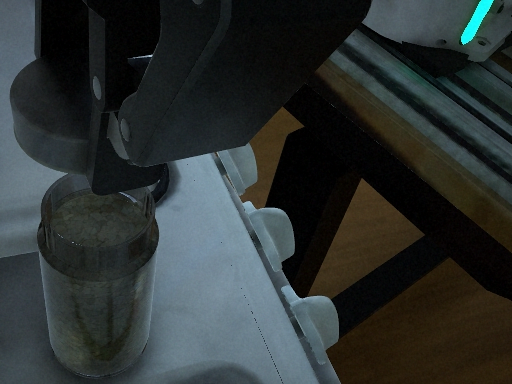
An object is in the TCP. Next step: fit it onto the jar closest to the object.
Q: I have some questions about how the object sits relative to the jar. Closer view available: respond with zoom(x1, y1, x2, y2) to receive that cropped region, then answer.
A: zoom(0, 0, 290, 290)
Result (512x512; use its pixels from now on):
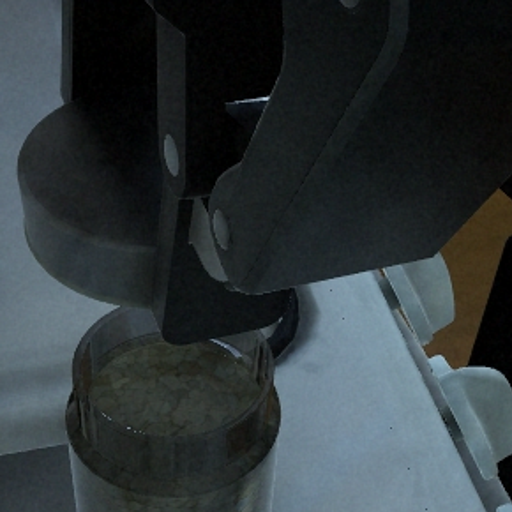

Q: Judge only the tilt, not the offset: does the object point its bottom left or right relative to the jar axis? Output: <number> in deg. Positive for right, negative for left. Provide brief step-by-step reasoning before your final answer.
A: Bottom at [161, 219]
10 mm back along its center line: [158, 175]
If it were straight, that would be at [160, 175]
The difference has a component of 2.4 px left
At about 6.07 px/mm, that's 2.4 / 6.07 = 0.4 mm
Its rear end leans asin(0.4 / 10) = 2° that way, so its bottom points right
Answer: +2

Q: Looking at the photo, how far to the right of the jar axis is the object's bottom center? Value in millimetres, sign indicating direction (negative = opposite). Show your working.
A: Bottom at [161, 219], jar at [175, 363]
Gap along the axis ≈ 32.7 mm
Pushed straight on, it lands at [163, 342]
Its miss has a component of 11.1 px left
Scale that way ≈ 5.23 px/mm
Offset = 11.1 / 5.23 = 2.1 mm
Answer: -2.1

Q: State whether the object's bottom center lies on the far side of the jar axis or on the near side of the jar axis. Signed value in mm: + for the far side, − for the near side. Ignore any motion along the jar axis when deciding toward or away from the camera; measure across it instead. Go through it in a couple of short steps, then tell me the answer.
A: Bottom at [161, 219], jar at [175, 363]
Gap along the axis ≈ 32.7 mm
Pushed straight on, it lands at [163, 342]
Its miss has a component of 21.3 px to the far side
Scale that way ≈ 3.79 px/mm
Offset = 21.3 / 3.79 = 5.6 mm
Answer: +5.6
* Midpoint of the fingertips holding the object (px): [167, 220]
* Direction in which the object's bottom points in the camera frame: [-0.14, 0.68, 0.72]
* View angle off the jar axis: 41°
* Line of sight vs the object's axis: 49°
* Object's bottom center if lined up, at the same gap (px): [174, 241]
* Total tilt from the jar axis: 2°
